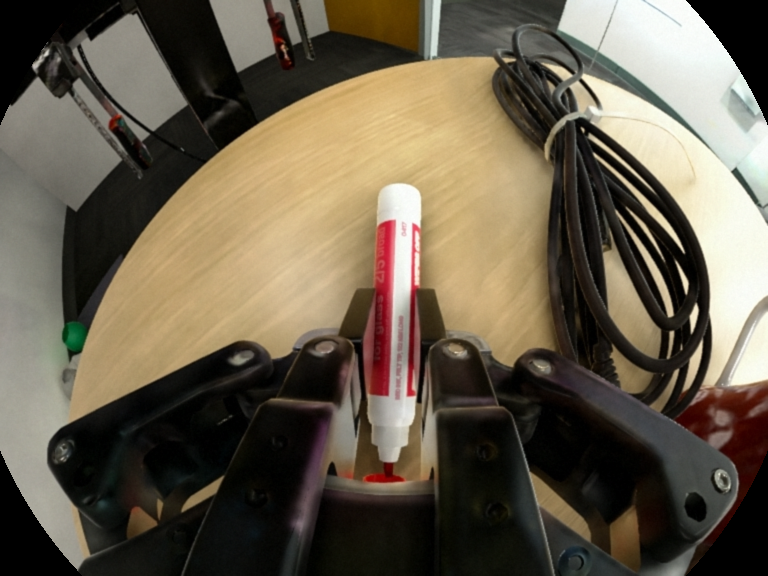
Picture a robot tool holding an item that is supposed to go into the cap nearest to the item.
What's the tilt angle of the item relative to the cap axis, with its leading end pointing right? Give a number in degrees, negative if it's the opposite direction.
-0.6
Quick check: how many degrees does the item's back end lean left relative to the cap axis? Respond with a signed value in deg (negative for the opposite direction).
-0.6
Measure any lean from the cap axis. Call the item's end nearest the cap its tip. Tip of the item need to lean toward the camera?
Yes
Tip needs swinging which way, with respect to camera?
Toward the camera.
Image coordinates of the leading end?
(388, 476)
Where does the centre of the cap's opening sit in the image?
(384, 479)
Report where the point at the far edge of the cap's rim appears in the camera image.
(384, 474)
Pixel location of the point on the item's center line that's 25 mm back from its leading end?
(391, 411)
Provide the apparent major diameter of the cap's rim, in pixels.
39 px
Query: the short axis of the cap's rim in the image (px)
11 px
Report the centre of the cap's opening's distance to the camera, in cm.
11.1 cm
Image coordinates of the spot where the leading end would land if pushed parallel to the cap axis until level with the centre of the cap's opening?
(388, 479)
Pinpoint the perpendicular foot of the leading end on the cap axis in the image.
(384, 476)
